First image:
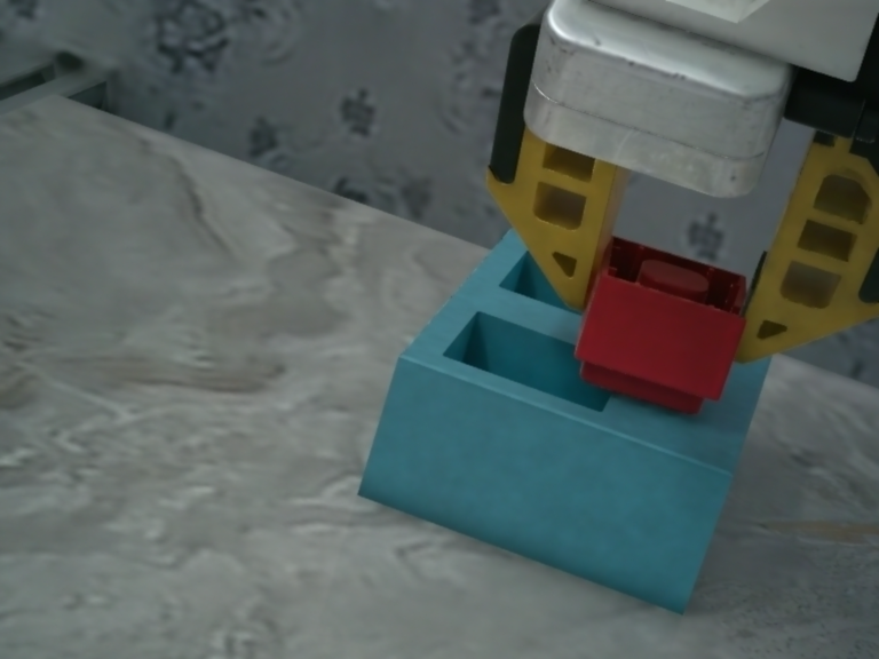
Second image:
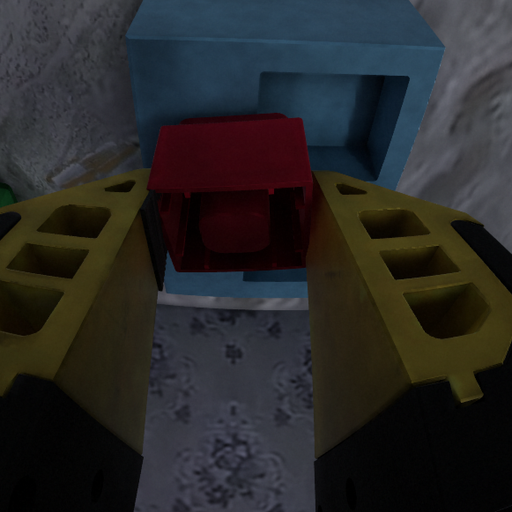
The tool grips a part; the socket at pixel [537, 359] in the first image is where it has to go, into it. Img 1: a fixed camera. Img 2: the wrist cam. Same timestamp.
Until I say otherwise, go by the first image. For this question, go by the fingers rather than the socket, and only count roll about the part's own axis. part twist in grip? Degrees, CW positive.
-6.5°
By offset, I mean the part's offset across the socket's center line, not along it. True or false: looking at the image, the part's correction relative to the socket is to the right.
False
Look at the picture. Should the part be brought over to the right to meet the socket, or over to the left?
left
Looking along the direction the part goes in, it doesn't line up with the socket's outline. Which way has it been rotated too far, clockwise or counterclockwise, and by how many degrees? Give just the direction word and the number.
counterclockwise 6.9
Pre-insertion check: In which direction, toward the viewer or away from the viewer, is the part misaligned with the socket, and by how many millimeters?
Away from the viewer, 5 mm
